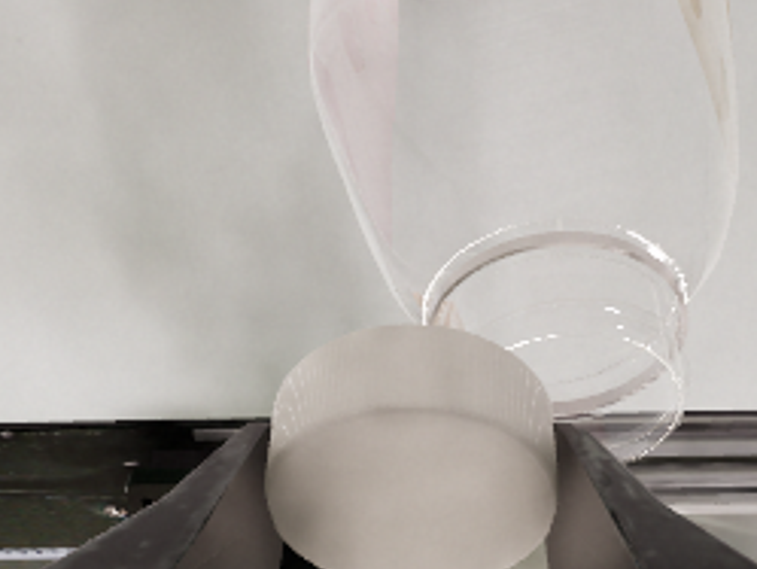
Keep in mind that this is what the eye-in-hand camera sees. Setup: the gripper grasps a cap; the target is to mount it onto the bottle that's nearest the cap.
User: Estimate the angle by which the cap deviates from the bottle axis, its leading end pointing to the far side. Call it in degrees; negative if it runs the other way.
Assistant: 6
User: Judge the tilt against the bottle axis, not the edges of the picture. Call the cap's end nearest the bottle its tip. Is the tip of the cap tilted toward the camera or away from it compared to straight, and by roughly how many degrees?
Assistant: Away from the camera, 6°
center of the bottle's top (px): (563, 412)
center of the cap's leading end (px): (413, 427)
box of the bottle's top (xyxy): [442, 332, 686, 479]
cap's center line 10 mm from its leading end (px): (411, 478)
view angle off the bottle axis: 53 degrees
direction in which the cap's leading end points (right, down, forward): [0.03, -0.70, 0.71]
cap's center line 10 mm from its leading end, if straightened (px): (412, 482)
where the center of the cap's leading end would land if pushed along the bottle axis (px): (413, 412)
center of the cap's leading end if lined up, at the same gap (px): (565, 427)
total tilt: 6 degrees
